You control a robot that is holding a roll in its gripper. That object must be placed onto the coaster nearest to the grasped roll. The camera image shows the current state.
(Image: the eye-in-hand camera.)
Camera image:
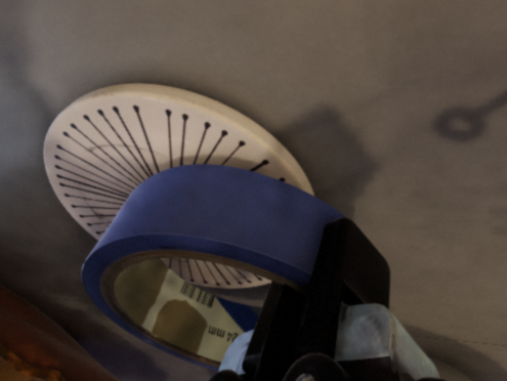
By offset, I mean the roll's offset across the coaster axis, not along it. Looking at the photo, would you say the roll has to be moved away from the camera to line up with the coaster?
No
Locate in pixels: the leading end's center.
[242, 258]
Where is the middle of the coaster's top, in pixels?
[176, 215]
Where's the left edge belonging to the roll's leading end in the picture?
[120, 213]
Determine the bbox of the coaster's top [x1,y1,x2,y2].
[42, 95, 316, 289]
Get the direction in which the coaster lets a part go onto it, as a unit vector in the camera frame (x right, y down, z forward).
[0.20, -0.62, 0.76]
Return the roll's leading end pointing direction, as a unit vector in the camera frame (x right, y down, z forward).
[0.20, -0.62, 0.76]
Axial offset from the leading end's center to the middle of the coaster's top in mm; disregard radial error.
6 mm
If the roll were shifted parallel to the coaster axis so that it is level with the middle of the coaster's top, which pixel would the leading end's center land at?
[246, 246]
